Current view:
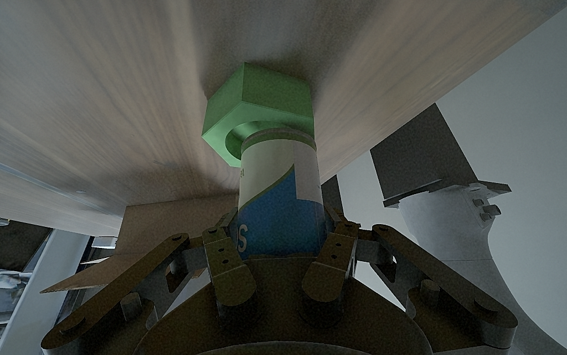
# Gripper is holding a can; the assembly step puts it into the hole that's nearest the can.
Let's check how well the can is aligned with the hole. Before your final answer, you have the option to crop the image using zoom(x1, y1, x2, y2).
zoom(190, 50, 420, 280)
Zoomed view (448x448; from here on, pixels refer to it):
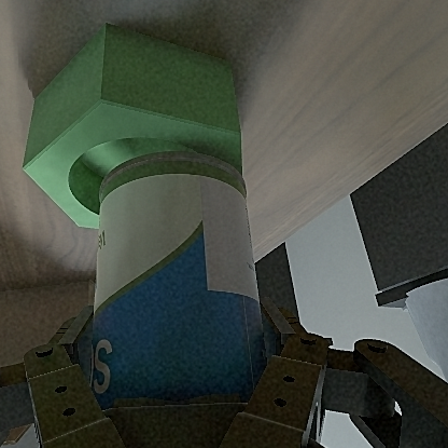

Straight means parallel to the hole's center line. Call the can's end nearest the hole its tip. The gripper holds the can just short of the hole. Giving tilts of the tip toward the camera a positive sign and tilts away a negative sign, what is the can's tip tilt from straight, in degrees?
+2°

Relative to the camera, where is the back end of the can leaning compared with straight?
Away from the camera
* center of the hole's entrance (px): [144, 189]
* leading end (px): [173, 197]
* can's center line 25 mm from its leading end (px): [175, 247]
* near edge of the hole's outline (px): [140, 137]
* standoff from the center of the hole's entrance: 0.0037 m
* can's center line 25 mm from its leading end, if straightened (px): [175, 246]
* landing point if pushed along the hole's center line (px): [173, 190]
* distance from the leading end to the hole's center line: 0.0132 m
